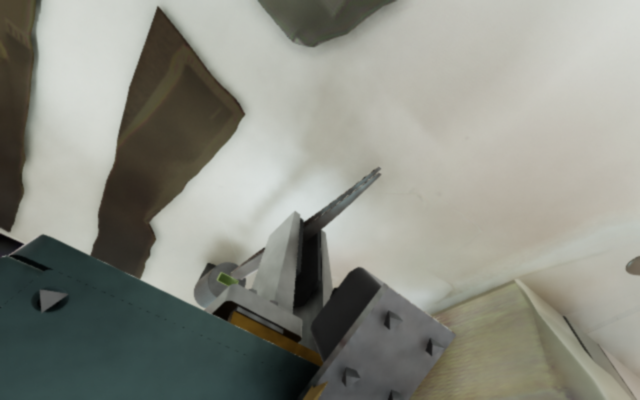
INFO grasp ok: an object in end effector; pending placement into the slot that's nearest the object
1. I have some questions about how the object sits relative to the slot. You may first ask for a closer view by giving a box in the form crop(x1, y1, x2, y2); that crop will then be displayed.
crop(190, 210, 290, 310)
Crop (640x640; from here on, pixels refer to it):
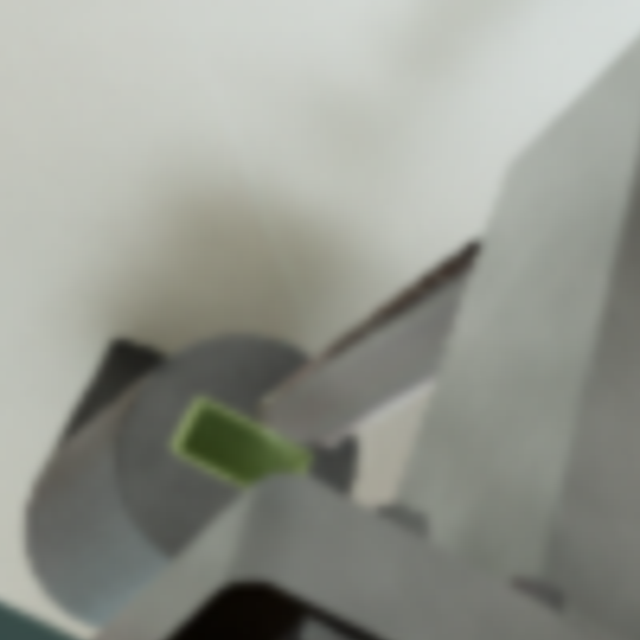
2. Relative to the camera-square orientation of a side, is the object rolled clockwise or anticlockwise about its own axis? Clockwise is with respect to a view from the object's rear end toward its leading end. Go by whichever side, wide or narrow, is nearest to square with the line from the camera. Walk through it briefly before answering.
Across its leading end, its midline runs from (253, 421) to (302, 447)
Square to the camera, that would run from (262, 410) to (293, 458)
So it's rolled about 30° anticlockwise
Final answer: anticlockwise
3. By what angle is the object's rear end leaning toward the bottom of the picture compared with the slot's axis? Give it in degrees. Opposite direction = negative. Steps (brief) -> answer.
Leading end at (277, 434)
30 mm back along its center line: (403, 347)
If it were straight, that would be at (375, 373)
The difference has a component of 31.4 px toward the top of the picture
At about 9.23 px/mm, that's 31.4 / 9.23 = 3.4 mm
Its rear end leans asin(3.4 / 30) = 7° that way, so its leading end points toward the bottom of the picture
Final answer: -7
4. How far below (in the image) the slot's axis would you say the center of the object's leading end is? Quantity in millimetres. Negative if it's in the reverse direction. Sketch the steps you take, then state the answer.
Leading end at (277, 434), slot at (243, 452)
Gap along the axis ≈ 12.7 mm
Pushed straight in, it lands at (242, 456)
Its miss has a component of 4.7 px toward the bottom of the picture
Scale that way ≈ 8.28 px/mm
Offset = 4.7 / 8.28 = 0.6 mm
Final answer: 0.6
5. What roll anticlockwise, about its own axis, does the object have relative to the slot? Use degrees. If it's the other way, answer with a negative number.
0
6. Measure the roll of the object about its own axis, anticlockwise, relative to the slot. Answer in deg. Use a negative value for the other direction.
0
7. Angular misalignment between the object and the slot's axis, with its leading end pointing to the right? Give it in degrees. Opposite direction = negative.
-5
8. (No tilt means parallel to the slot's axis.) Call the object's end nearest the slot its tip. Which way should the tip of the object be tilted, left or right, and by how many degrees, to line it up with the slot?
Right, 5 degrees
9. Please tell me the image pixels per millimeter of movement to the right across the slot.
8.0
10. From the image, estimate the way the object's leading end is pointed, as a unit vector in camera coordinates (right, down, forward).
[-0.65, 0.49, 0.59]
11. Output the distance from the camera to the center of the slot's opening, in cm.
23.4 cm
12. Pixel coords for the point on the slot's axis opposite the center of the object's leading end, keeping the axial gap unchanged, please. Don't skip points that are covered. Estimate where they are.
(278, 429)
